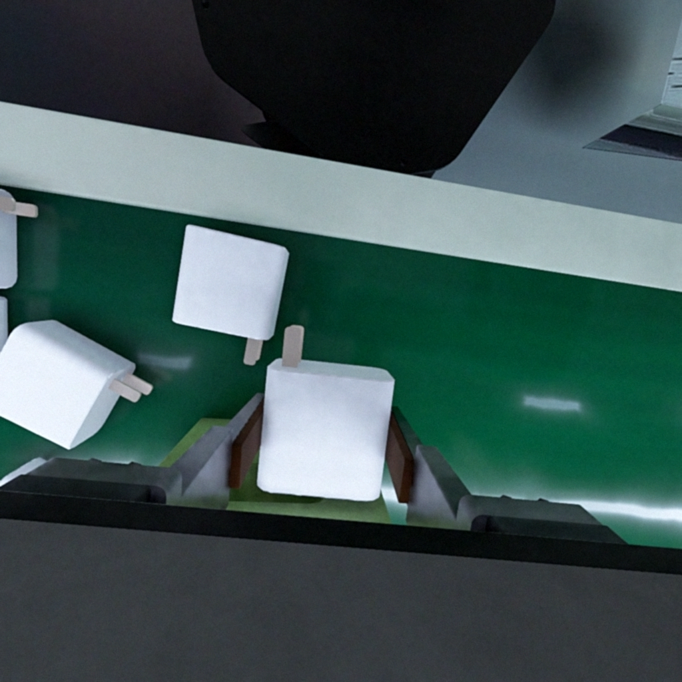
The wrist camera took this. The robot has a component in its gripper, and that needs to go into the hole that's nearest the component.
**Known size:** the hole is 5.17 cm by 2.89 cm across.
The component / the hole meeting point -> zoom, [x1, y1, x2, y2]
[140, 190, 540, 590]
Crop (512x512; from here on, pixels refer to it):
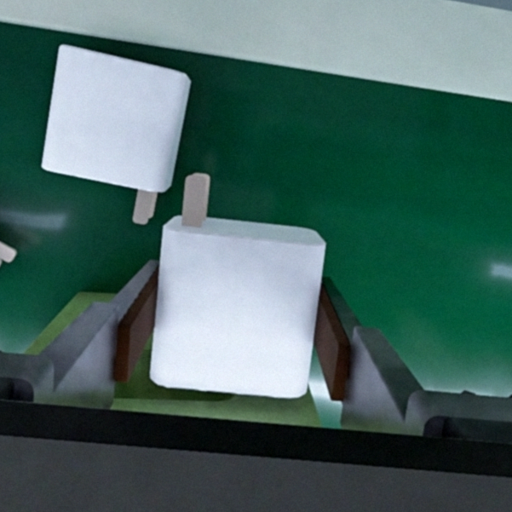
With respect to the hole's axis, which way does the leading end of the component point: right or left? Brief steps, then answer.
Leading end at [229, 370]
50 mm back along its center line: [245, 227]
If it were straight, that would be at [241, 228]
The difference has a component of 4.9 px right
At about 3.04 px/mm, that's 4.9 / 3.04 = 1.6 mm
Its rear end leans asin(1.6 / 50) = 2° that way, so its leading end points left
So: left
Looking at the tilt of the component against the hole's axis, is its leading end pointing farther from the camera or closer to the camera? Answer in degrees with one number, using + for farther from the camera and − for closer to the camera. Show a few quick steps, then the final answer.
If it were straight, the component would be seen about 58° from end-on
It's seen about 61° from end-on
Its rear end leans 61 - 58 = 3° farther from the camera, so its leading end points closer to the camera
So: -3
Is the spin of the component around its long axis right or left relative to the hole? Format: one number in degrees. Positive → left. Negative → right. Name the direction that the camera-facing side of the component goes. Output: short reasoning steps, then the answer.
Across its leading end, its midline runs from [155, 363] to [303, 377]
Matched to the hole, that would run from [154, 365] to [303, 375]
So it's rolled about 3° left
So: 3
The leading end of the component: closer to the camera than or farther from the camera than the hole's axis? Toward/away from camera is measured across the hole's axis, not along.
closer
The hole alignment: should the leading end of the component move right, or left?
left
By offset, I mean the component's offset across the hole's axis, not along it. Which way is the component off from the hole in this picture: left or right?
right
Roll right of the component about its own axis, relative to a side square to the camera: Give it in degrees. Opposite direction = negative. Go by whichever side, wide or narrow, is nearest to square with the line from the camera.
1
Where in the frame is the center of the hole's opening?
[163, 372]
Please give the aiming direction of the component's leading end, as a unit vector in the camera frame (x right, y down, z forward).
[-0.11, 0.99, 0.09]
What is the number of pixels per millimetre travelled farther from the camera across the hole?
1.7
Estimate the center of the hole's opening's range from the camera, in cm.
15.8 cm
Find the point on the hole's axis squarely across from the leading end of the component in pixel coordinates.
[163, 364]
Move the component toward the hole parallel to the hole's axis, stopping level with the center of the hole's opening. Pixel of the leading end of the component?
[229, 378]
